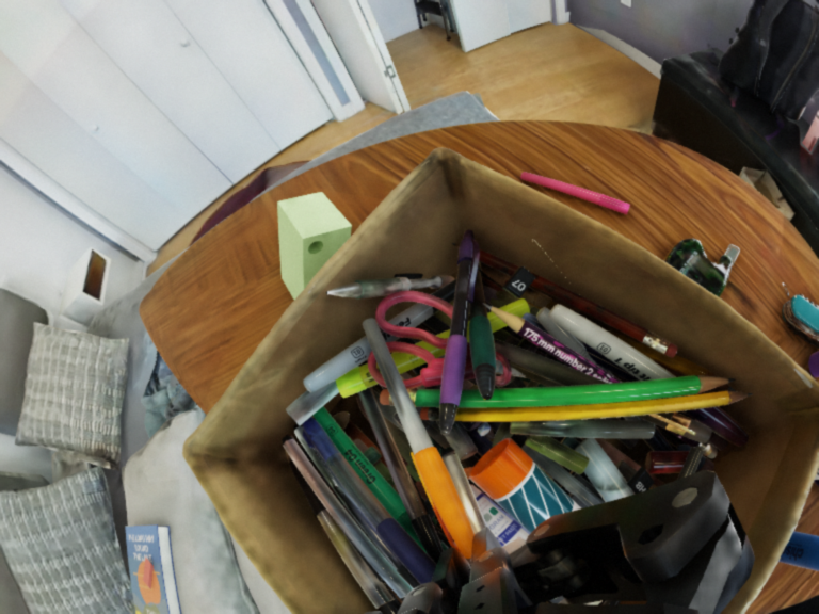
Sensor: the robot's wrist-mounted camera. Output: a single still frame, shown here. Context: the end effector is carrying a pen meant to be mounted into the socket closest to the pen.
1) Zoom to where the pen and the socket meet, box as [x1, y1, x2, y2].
[280, 170, 470, 360]
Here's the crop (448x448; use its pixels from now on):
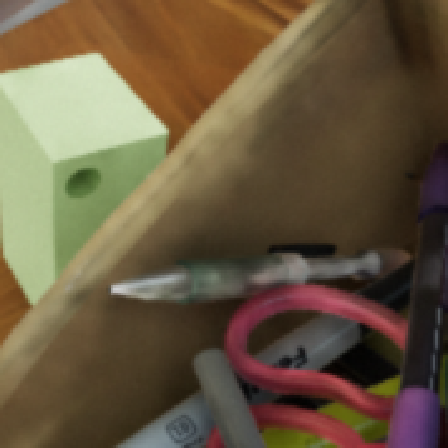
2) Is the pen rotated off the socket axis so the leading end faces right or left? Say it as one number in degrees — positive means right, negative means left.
11.8
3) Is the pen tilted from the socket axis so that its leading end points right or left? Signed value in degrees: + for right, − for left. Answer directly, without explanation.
11.8
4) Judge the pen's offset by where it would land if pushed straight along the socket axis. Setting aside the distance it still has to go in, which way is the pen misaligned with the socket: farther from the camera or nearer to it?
Farther
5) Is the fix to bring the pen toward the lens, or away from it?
Toward the lens, 3 mm.
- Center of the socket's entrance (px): [83, 183]
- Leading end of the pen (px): [208, 359]
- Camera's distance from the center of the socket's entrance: 23.3 cm
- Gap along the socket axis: 66 mm
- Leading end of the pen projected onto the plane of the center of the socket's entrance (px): [85, 191]
